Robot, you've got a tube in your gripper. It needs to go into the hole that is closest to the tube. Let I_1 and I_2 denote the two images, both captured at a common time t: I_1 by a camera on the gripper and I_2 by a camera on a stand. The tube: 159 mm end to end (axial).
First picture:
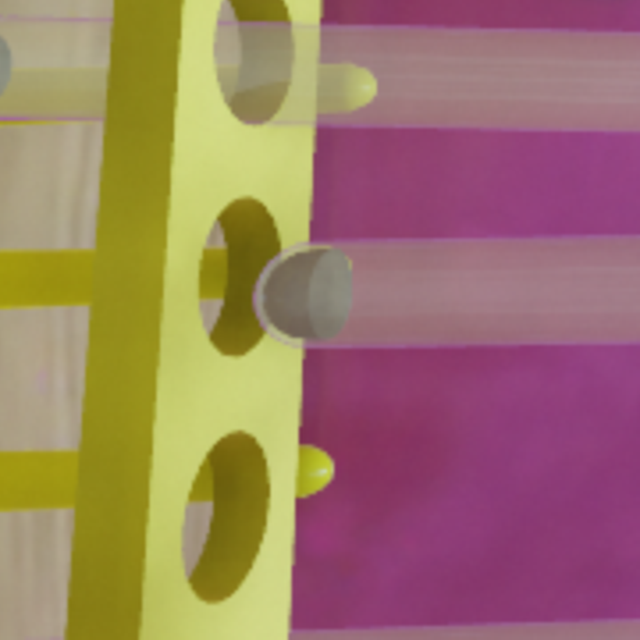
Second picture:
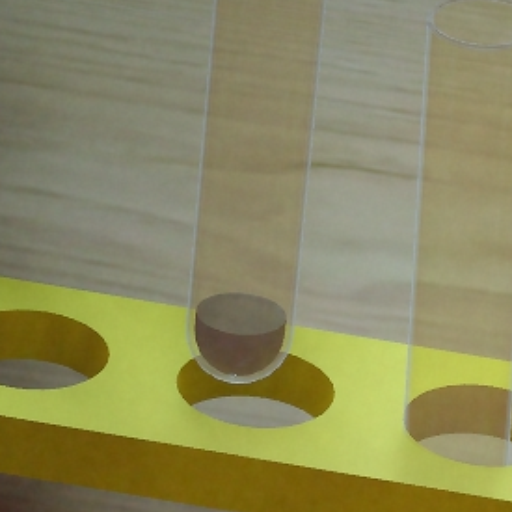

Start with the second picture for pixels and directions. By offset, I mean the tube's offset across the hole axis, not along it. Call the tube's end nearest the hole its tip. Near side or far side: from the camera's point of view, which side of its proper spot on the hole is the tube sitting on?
Near side

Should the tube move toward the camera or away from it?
away

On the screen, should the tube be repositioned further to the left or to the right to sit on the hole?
It should be repositioned further to the right.

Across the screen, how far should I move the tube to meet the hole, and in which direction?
3 mm to the right

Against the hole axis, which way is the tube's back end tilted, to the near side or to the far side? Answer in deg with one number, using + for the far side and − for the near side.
+2

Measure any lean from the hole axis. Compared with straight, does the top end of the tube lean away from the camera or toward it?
away

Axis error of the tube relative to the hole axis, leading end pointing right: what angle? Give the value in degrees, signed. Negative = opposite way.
0
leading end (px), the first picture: (261, 295)
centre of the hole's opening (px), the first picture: (242, 276)
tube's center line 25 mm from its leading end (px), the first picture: (435, 292)
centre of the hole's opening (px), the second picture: (255, 387)
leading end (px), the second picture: (235, 376)
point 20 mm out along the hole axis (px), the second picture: (268, 262)
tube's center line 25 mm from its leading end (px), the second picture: (250, 217)
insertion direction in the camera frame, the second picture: [-0.12, 0.87, 0.48]
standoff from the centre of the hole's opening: 2 mm
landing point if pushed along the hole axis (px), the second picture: (234, 389)
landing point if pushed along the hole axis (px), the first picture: (247, 295)

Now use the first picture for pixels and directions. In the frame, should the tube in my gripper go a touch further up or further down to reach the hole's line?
up

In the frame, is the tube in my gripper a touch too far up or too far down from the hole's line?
down
